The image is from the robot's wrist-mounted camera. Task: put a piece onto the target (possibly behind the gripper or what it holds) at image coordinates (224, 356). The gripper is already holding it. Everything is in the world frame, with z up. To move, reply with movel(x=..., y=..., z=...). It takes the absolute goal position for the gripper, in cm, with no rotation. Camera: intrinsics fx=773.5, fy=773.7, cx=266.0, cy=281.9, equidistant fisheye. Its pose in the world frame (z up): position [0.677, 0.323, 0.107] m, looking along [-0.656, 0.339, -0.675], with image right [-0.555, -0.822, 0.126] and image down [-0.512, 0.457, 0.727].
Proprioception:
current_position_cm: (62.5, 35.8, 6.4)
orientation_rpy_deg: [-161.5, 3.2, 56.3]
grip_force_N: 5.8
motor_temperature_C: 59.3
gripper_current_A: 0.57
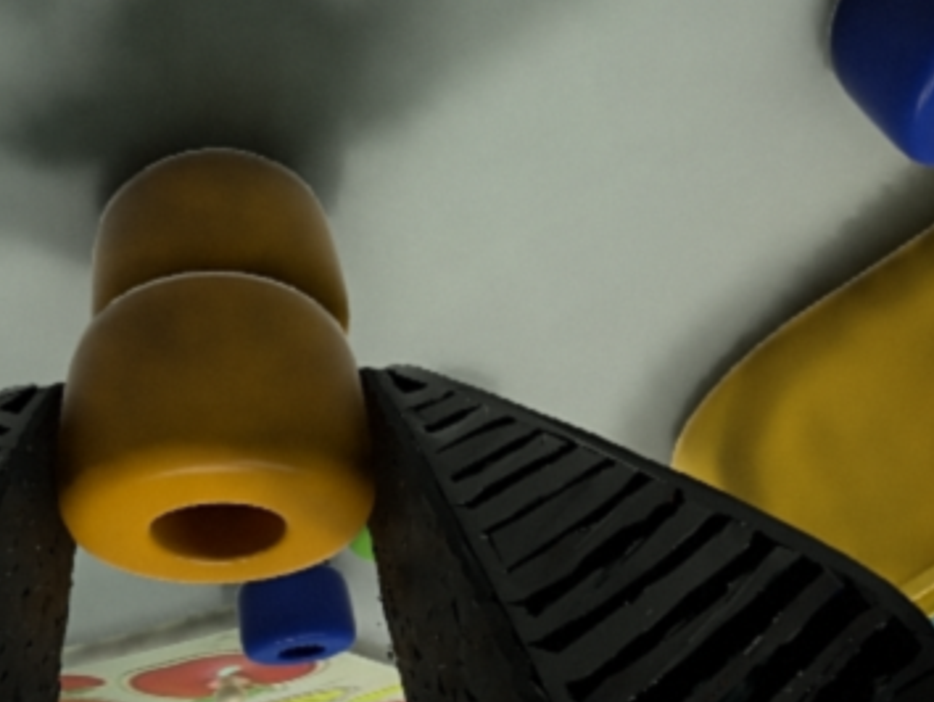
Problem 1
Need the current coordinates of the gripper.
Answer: (62.5, 35.8, 6.4)
